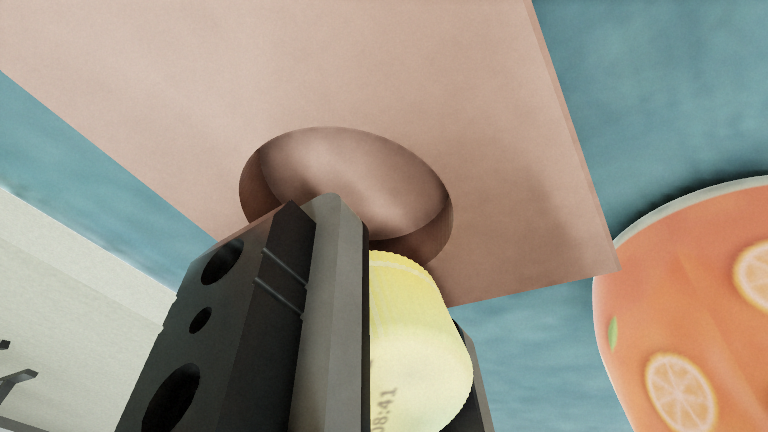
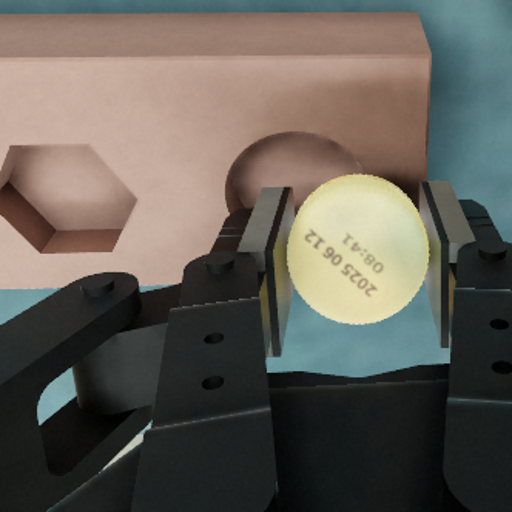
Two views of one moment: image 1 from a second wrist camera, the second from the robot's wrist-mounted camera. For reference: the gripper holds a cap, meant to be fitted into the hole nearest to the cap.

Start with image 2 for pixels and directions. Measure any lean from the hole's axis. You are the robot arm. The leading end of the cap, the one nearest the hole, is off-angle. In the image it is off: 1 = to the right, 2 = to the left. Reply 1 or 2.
1

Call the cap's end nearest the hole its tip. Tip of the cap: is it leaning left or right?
Right.

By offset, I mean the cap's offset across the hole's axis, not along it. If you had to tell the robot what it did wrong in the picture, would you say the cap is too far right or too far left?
I'd say it's too far right.

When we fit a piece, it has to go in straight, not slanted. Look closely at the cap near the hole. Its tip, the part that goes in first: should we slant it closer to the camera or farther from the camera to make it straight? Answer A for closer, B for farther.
A

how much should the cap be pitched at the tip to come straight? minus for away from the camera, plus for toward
+24°

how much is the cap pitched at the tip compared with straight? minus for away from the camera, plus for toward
-24°

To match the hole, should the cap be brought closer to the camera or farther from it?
Closer

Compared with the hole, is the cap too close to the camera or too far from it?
Too far
